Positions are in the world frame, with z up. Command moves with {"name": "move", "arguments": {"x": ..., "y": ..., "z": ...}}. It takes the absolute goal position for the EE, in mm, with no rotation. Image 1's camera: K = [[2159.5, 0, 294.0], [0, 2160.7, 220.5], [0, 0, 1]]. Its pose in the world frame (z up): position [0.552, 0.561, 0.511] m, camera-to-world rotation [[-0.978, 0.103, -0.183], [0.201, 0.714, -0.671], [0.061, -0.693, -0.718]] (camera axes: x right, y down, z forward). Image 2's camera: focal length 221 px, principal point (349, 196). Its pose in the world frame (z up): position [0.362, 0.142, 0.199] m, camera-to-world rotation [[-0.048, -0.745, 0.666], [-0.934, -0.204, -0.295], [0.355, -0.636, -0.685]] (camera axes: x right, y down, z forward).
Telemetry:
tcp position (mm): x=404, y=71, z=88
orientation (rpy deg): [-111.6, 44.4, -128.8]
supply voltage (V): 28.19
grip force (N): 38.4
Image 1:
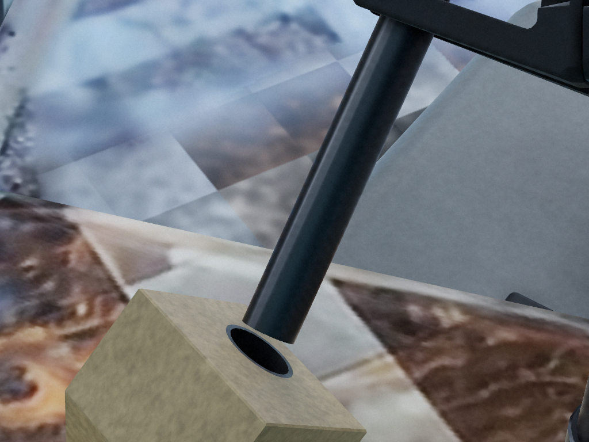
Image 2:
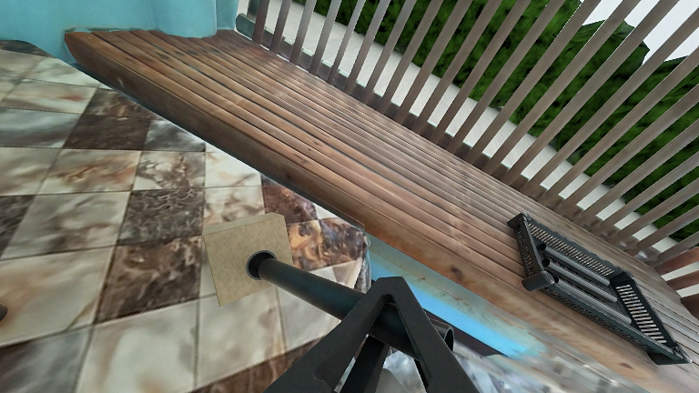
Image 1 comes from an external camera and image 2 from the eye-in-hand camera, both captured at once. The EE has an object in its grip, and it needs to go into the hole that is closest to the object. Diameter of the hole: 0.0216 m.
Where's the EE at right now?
x=404, y=71, z=88
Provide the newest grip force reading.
38.4 N
